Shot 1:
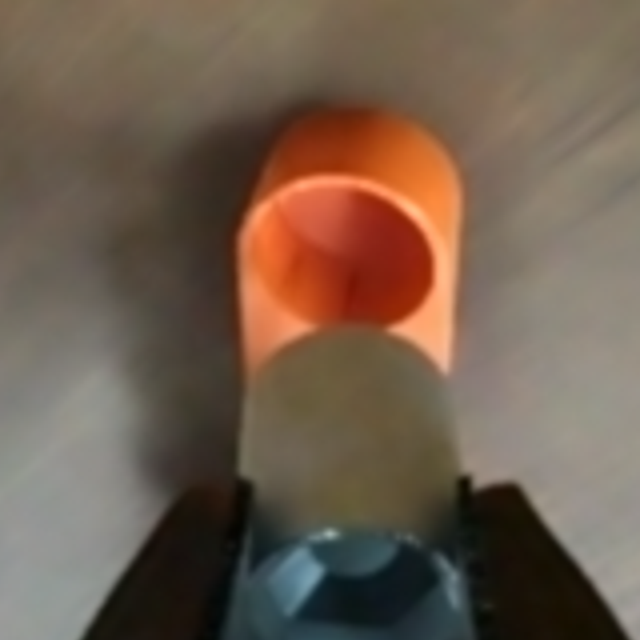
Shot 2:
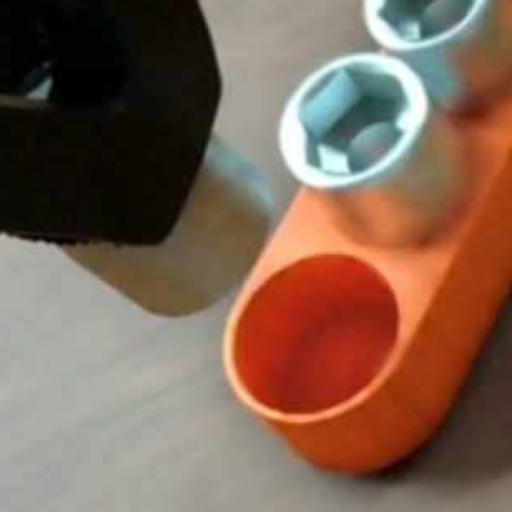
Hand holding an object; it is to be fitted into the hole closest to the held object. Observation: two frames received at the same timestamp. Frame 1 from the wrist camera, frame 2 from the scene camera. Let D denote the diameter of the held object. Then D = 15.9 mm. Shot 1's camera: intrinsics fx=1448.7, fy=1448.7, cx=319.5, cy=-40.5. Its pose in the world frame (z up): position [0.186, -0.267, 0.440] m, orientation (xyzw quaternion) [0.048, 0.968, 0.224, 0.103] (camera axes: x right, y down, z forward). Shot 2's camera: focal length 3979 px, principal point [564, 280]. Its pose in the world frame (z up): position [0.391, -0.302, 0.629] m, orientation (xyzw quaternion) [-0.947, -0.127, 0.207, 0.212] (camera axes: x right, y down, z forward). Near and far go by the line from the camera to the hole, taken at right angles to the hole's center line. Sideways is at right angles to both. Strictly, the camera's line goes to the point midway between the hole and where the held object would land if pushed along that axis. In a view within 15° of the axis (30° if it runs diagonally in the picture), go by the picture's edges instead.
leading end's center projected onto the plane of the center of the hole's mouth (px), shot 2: [282, 327]
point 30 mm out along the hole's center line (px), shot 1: [270, 534]
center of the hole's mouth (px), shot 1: [342, 260]
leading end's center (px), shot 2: [200, 236]
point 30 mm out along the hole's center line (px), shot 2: [174, 174]
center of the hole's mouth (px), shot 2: [315, 333]
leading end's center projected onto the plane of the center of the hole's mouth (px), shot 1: [381, 260]
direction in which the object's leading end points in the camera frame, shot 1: [0.00, -0.37, 0.93]
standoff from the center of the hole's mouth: 17.7 mm
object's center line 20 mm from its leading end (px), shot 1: [356, 615]

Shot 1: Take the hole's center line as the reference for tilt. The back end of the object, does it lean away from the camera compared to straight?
No

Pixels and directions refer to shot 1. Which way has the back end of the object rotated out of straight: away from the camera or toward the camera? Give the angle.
Toward the camera, 7°
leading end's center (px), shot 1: [349, 407]

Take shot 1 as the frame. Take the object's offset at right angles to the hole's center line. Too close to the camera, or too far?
Too close.

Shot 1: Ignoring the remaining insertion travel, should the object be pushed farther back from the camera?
Yes.

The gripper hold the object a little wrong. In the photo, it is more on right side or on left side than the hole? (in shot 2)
Left side

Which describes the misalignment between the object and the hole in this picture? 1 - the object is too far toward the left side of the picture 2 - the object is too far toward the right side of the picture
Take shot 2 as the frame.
1
